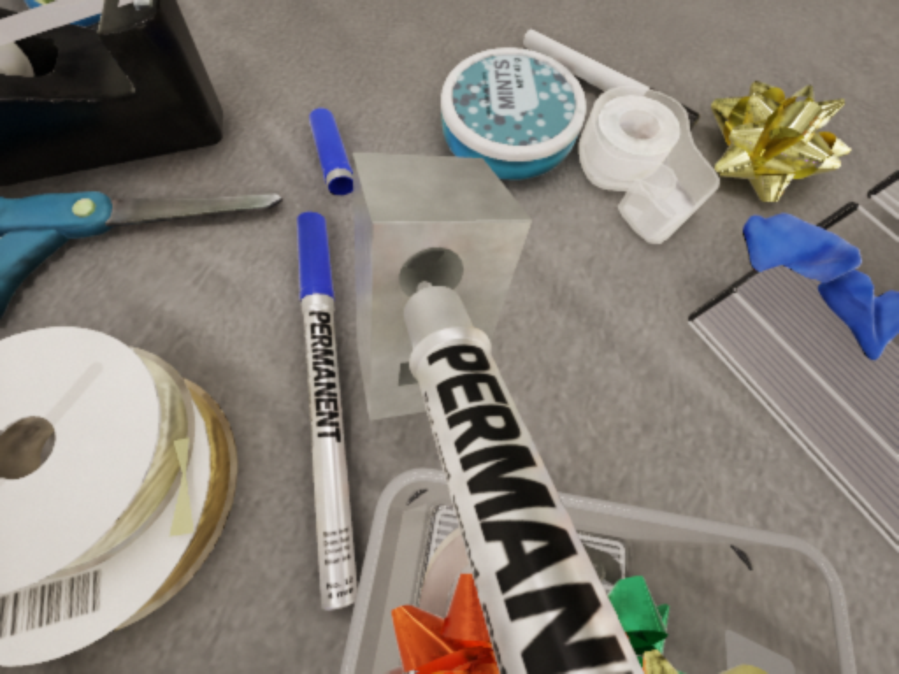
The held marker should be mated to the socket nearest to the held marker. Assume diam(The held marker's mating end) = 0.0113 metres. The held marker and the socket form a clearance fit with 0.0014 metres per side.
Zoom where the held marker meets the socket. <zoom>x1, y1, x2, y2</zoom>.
<zoom>310, 200, 540, 430</zoom>
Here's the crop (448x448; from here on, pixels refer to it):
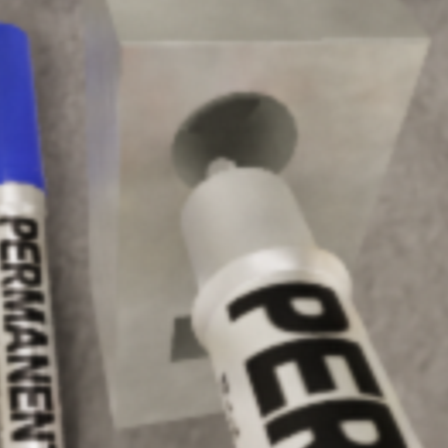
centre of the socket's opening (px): (235, 147)
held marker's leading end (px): (219, 164)
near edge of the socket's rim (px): (217, 96)
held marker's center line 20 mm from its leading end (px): (269, 298)
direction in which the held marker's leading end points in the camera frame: [-0.27, -0.68, 0.69]
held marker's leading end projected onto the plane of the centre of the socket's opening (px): (212, 147)
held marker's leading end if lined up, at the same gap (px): (242, 164)
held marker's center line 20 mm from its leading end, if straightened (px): (271, 306)
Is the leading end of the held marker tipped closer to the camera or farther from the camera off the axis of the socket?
farther
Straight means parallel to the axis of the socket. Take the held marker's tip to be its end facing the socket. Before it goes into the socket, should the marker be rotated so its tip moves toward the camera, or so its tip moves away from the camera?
It should be rotated so its tip moves toward the camera.
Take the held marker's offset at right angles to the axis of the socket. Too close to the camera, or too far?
Too close.
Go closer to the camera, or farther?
Farther.
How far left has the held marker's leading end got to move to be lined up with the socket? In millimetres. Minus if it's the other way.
-2.3
